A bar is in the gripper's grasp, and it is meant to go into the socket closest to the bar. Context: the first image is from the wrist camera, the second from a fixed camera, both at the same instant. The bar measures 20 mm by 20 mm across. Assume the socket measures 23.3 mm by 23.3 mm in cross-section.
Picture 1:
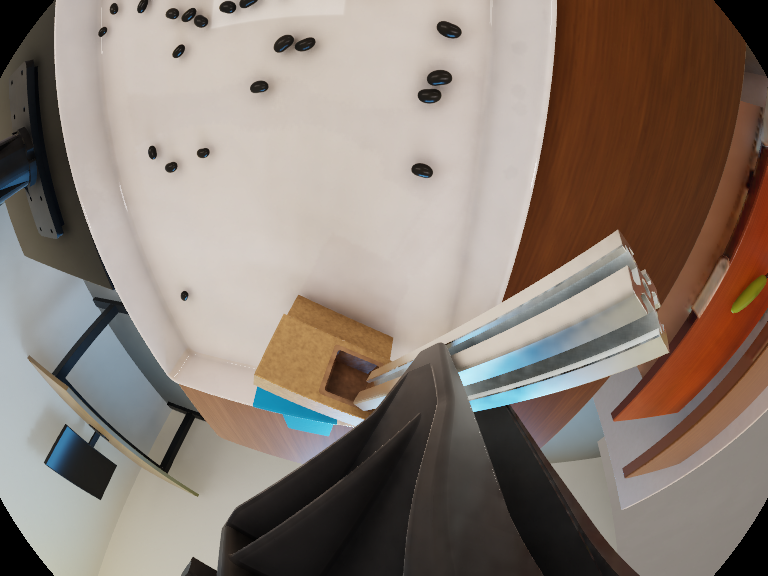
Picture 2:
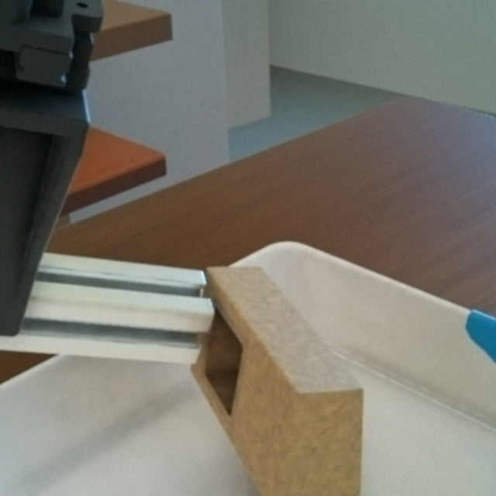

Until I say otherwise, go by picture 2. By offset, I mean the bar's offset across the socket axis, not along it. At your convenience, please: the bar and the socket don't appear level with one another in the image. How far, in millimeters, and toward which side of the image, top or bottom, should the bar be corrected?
Toward the bottom, 12.9 mm
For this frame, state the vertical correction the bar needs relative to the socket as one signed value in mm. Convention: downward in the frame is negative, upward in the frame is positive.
-12.9 mm
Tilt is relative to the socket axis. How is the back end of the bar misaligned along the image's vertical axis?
Tilted up
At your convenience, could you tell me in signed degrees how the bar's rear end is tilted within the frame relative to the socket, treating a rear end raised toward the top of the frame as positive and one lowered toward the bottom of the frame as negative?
+7°
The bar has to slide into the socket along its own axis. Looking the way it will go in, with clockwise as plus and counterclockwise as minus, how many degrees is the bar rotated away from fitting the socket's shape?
+13°
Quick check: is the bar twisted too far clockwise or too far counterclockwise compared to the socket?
clockwise
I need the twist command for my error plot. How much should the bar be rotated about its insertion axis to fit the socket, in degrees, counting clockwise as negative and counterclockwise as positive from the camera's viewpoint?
13°
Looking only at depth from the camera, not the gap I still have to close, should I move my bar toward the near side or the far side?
Toward the near side.
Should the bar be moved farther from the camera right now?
No
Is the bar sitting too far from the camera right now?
Yes
